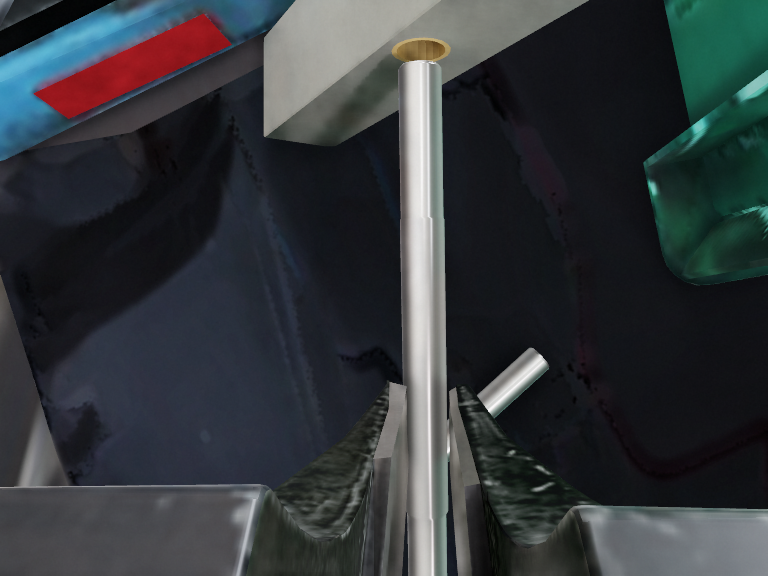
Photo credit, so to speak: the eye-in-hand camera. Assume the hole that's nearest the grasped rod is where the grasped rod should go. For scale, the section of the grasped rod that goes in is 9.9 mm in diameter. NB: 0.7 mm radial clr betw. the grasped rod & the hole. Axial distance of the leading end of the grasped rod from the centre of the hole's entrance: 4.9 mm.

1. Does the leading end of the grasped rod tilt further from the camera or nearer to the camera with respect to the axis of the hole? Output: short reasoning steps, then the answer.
If it were straight, the grasped rod would be seen about 67° from end-on
It's seen about 74° from end-on
Its rear end leans 74 - 67 = 7° further from the camera, so its leading end points nearer to the camera
So: nearer

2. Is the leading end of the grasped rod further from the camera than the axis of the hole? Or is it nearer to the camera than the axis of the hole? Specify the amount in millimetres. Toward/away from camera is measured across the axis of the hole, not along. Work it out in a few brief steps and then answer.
Leading end at (419, 65), hole at (421, 51)
Gap along the axis ≈ 4.9 mm
Pushed straight in, it lands at (419, 44)
Its miss has a component of 6.5 px nearer to the camera
Scale that way ≈ 1.9 px/mm
Offset = 6.5 / 1.9 = 3.4 mm
So: nearer, 3.4 mm

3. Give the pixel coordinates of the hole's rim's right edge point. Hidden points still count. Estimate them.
(445, 50)

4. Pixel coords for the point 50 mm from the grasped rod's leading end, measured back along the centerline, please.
(423, 283)

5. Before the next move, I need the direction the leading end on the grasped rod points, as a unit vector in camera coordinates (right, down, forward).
[-0.02, -1.00, -0.06]

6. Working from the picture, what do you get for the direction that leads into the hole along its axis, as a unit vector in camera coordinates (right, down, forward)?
[-0.01, -1.00, 0.06]

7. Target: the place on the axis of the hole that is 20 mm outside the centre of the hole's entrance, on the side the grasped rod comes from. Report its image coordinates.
(422, 134)

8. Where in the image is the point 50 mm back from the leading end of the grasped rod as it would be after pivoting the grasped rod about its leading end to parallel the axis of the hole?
(422, 283)

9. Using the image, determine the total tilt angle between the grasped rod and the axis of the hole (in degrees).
7°
